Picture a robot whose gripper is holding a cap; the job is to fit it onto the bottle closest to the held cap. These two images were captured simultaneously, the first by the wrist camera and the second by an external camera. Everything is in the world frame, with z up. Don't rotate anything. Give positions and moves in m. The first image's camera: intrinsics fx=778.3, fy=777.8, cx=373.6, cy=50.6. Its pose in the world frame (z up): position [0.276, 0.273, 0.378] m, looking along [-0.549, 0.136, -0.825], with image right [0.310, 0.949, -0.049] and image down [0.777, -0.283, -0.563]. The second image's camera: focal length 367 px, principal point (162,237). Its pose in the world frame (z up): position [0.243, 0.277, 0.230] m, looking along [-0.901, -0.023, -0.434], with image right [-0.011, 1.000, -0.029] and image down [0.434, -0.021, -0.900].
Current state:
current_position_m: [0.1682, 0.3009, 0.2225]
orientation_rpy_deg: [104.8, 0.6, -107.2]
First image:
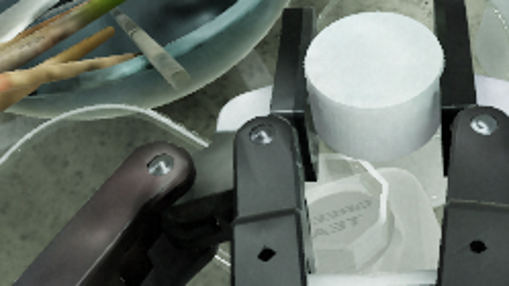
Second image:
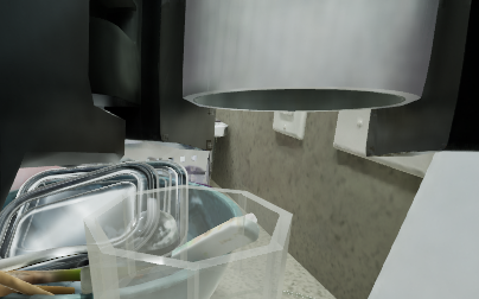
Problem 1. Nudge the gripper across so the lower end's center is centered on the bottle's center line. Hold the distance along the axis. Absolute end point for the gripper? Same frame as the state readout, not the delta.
[0.1813, 0.2860, 0.2225]
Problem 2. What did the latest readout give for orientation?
[104.8, 0.6, -107.2]
